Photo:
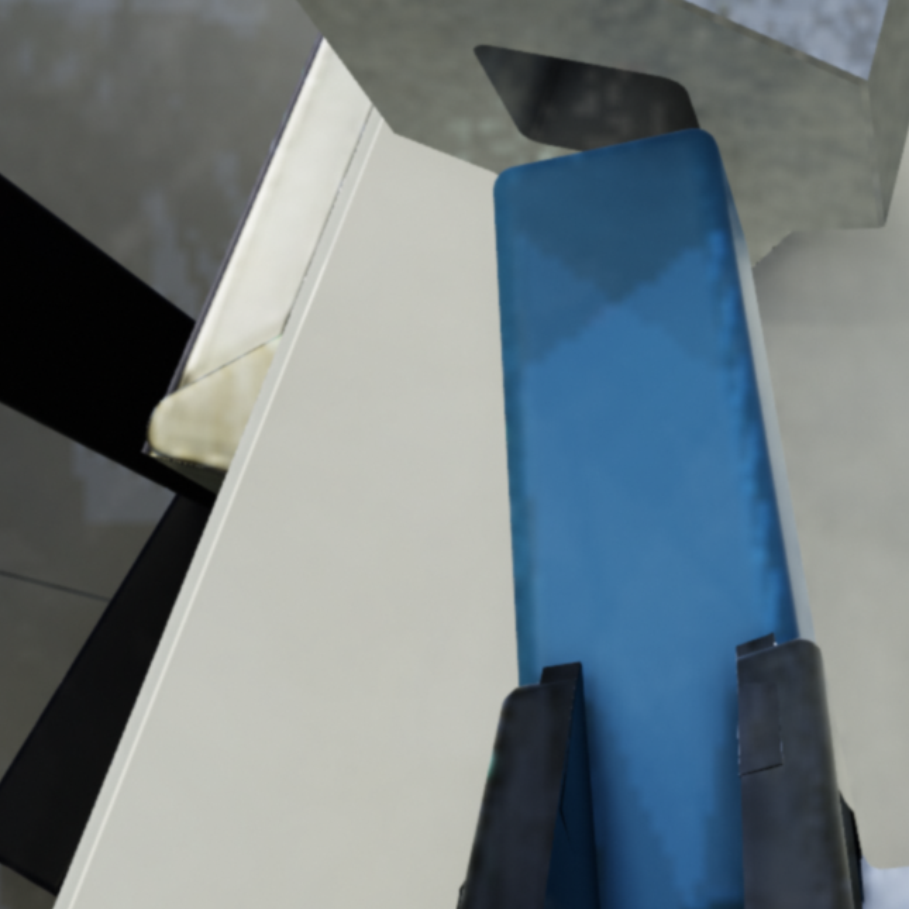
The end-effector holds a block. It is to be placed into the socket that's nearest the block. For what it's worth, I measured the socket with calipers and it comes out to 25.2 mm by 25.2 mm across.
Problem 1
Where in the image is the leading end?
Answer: [623, 203]
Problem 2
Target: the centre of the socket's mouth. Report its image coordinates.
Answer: [598, 112]
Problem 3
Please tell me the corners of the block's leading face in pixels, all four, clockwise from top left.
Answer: [488, 163], [709, 115], [745, 240], [547, 283]
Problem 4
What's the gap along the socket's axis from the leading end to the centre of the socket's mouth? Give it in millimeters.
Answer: 12.0 mm
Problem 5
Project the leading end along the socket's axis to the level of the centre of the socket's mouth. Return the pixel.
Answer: [654, 108]
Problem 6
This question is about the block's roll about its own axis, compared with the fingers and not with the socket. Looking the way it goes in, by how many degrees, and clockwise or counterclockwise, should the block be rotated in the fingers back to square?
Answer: It should be rotated 2° clockwise back to square.
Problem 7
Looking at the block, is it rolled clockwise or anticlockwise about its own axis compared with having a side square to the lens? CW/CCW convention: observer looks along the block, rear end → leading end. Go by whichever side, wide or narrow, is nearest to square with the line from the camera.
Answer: anticlockwise
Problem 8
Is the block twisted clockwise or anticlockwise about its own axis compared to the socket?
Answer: anticlockwise
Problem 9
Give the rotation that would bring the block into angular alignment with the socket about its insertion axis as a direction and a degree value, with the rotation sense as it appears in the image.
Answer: clockwise 3 deg
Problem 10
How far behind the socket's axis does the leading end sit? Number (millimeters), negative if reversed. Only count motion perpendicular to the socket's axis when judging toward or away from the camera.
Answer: -6.3
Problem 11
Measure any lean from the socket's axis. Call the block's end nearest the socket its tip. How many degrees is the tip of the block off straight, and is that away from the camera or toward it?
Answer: 20°, away from the camera
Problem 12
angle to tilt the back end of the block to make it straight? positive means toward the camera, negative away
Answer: -20°
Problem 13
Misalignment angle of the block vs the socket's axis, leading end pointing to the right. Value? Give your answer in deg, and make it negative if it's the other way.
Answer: -19
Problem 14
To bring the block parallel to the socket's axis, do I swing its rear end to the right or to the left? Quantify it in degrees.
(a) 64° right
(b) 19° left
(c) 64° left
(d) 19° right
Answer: b
